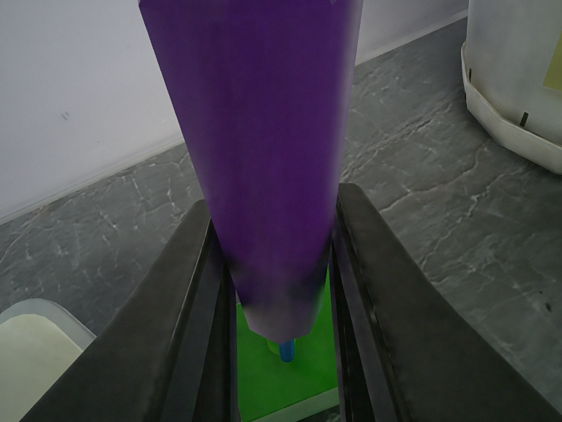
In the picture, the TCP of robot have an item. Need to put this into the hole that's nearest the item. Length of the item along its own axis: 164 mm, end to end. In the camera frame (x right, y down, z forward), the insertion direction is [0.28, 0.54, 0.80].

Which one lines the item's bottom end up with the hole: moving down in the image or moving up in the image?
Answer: Up

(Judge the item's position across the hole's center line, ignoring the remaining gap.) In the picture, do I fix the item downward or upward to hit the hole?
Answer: Fix it upward in the picture.

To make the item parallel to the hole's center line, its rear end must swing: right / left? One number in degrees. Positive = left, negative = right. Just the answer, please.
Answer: +14

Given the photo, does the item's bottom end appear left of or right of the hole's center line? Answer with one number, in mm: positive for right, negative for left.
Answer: +3

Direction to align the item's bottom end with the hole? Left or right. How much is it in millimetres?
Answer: 3 mm left

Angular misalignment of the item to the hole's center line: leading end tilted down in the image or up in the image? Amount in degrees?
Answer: 3 degrees down

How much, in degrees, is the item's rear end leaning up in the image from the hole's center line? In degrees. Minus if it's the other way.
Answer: +3

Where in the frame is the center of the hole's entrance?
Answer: (281, 338)

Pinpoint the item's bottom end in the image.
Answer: (287, 356)

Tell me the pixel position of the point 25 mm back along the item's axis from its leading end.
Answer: (285, 333)

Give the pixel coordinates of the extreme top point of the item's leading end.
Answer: (287, 349)

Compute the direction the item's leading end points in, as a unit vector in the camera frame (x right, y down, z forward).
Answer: [0.04, 0.60, 0.80]

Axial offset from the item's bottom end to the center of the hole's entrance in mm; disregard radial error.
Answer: 2 mm

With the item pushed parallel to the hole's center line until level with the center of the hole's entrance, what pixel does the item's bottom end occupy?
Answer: (288, 357)

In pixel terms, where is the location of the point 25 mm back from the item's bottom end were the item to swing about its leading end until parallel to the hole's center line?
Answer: (265, 339)

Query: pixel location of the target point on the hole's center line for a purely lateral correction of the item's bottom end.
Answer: (280, 337)
